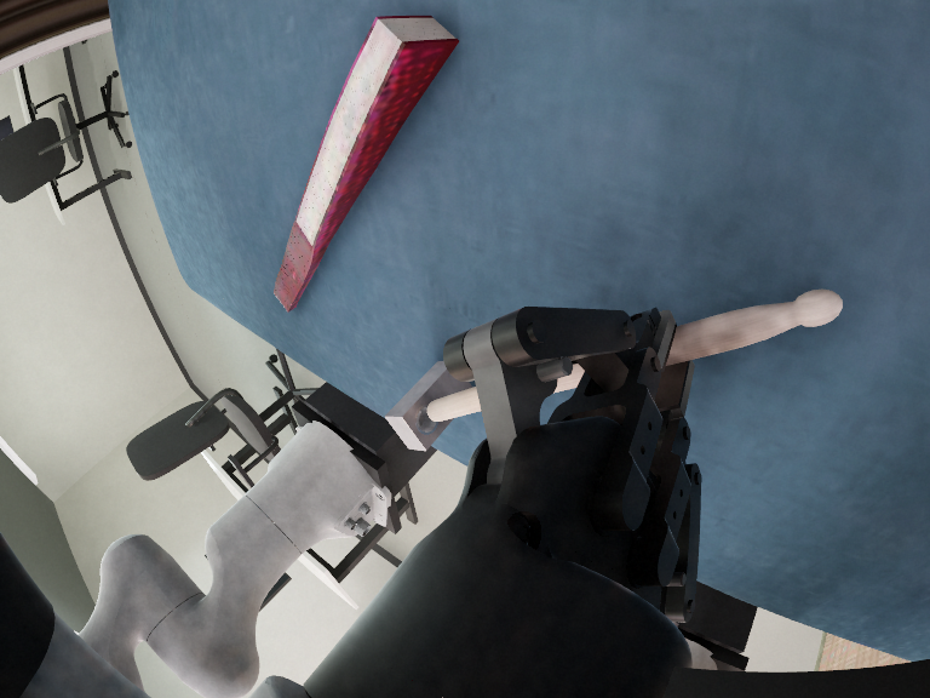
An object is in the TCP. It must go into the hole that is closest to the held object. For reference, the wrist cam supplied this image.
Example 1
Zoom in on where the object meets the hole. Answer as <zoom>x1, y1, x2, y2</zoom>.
<zoom>370, 330, 500, 460</zoom>
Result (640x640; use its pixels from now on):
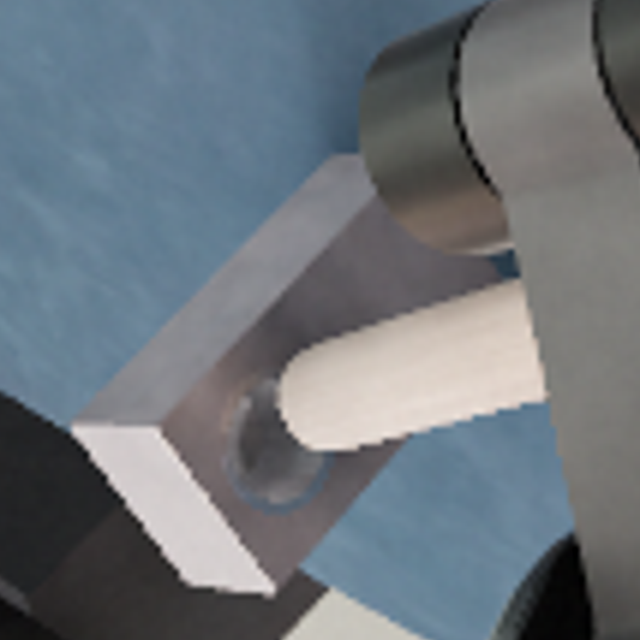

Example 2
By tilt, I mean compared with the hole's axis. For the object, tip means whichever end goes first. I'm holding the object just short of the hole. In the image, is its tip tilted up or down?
Down

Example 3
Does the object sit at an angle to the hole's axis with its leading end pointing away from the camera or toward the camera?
Away

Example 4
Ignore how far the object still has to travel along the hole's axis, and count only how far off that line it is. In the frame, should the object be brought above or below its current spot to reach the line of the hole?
Below

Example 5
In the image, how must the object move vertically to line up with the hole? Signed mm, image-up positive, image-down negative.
-5.6 mm

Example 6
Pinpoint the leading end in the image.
(315, 401)

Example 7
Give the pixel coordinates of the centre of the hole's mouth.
(278, 441)

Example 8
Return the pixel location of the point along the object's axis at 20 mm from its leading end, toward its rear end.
(406, 379)

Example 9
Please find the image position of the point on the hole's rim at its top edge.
(279, 379)

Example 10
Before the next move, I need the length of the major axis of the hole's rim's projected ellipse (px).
122

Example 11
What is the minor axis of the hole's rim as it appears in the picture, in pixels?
97

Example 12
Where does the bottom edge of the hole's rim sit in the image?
(277, 502)

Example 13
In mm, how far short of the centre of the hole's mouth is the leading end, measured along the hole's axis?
5.6 mm

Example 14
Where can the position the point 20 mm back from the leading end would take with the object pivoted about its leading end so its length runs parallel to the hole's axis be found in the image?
(413, 401)

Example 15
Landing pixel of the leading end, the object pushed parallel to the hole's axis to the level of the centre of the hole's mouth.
(290, 401)
